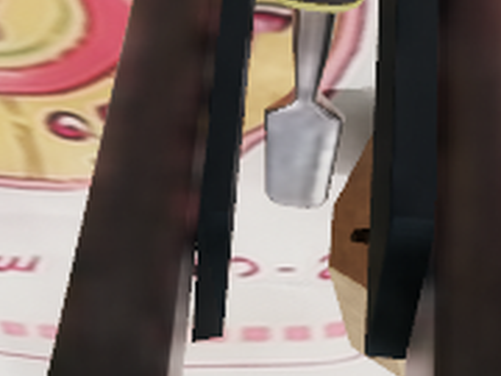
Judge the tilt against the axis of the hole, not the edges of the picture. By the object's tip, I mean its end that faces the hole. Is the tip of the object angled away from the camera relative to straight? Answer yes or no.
yes
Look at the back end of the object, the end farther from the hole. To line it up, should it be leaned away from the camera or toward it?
Away
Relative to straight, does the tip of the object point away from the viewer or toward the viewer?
away
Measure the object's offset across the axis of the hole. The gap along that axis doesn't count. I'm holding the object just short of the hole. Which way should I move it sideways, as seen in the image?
Right.
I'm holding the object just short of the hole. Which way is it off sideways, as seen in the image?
Left.
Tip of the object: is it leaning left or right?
Left.
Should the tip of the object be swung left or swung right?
It should be swung right.
